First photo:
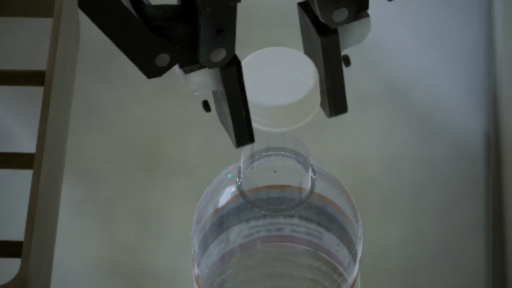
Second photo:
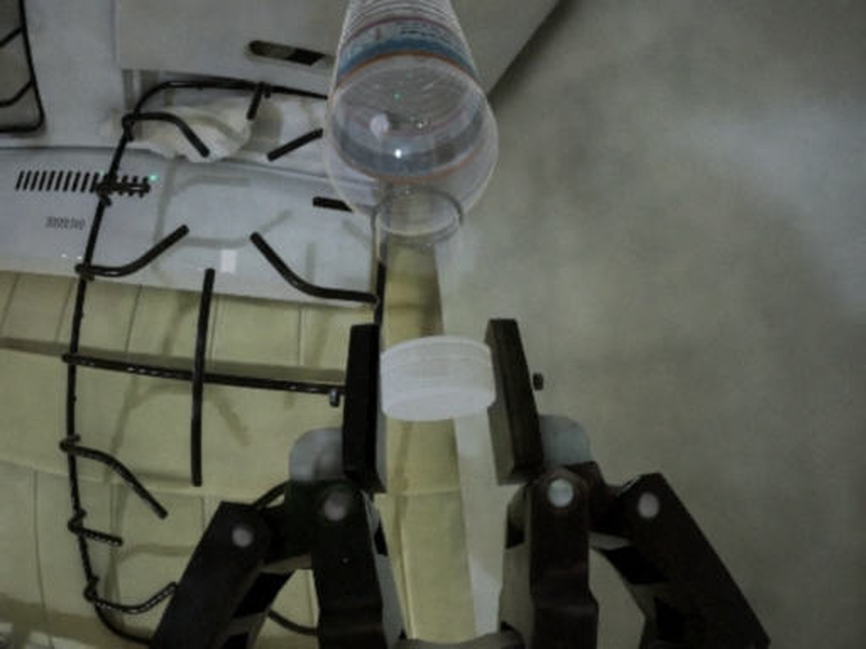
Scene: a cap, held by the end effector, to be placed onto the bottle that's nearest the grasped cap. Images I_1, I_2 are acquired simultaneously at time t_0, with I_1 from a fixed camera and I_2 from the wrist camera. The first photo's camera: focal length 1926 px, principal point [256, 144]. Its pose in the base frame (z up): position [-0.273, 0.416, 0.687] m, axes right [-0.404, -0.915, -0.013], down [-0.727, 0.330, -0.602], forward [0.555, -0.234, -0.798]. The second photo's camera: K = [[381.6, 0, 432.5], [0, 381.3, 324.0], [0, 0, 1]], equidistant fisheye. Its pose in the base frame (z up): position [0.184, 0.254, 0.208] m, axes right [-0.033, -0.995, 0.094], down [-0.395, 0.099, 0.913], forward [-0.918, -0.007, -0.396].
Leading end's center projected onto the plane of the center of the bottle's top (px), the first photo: [278, 176]
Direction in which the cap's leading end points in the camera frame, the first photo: [0.03, 0.65, 0.76]
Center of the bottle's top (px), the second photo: [417, 222]
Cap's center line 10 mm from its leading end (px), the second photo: [438, 399]
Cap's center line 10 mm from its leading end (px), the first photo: [277, 80]
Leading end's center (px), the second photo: [433, 360]
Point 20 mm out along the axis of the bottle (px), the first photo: [276, 143]
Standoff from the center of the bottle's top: 43.4 mm
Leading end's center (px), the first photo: [277, 100]
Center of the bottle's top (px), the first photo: [276, 177]
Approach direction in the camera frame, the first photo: [0.01, 0.60, 0.80]
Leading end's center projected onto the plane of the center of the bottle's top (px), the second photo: [420, 222]
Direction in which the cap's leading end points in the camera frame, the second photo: [-0.10, -0.89, 0.45]
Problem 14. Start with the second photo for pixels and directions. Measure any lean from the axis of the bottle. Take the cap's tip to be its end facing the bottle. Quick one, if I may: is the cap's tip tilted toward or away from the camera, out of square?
Away
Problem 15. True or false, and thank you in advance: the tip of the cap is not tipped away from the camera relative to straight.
False
